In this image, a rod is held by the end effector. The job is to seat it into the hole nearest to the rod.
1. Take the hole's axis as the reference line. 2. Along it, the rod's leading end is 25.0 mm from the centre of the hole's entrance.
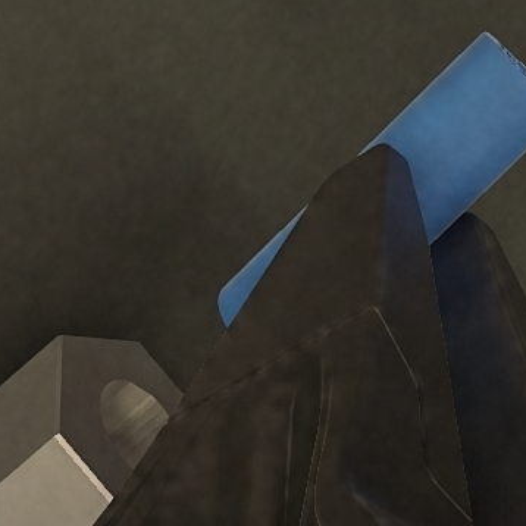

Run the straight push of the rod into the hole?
No. Tilt the rod's back end 4° toward the bottom of the picture, pivoting on its leading end. Move the rod 10 mm away from the viewer. Then push it straight in.
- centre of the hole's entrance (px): [143, 430]
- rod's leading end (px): [253, 337]
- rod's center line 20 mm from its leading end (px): [359, 232]
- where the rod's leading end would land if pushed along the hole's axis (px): [114, 456]
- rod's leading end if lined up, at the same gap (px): [273, 319]
